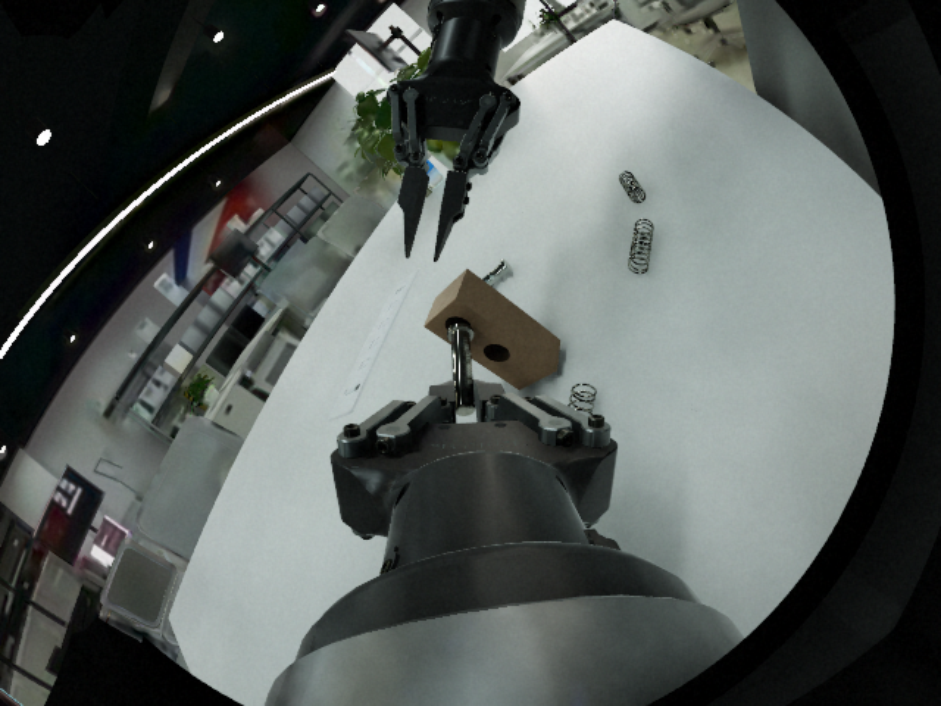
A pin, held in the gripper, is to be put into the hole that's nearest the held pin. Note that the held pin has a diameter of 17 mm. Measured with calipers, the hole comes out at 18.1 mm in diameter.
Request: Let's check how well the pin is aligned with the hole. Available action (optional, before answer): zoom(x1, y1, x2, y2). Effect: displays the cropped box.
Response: zoom(370, 280, 520, 430)
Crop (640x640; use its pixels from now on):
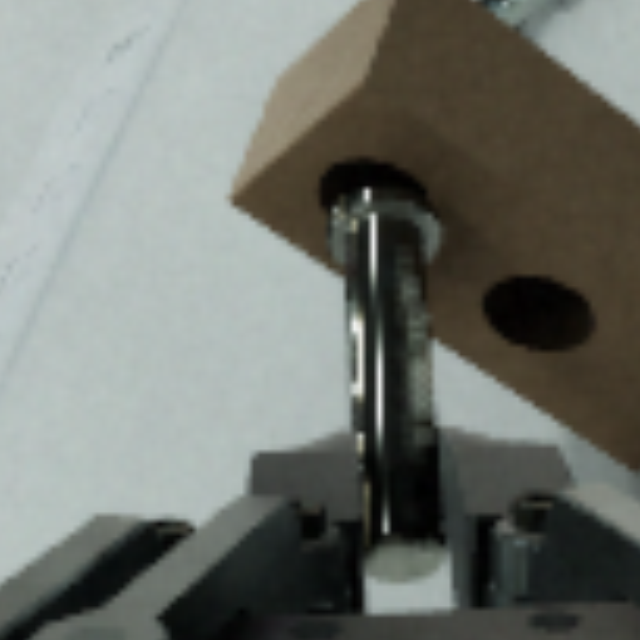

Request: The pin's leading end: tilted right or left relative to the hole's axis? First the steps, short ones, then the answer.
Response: Leading end at [382, 222]
50 mm back along its center line: [398, 509]
If it were straight, that would be at [291, 498]
The difference has a component of 104.3 px right
At about 7.65 px/mm, that's 104.3 / 7.65 = 13.6 mm
Its tail end leans asin(13.6 / 50) = 16° that way, so its leading end points left
So: left
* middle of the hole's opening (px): [375, 202]
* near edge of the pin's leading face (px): [395, 184]
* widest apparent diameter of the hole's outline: 120 px
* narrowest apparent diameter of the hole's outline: 79 px
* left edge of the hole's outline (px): [318, 182]
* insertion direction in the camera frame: [0.22, -0.75, 0.62]
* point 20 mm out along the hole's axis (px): [341, 301]
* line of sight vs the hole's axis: 49 deg
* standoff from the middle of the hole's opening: 4.3 mm
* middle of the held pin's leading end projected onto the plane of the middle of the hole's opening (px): [389, 202]
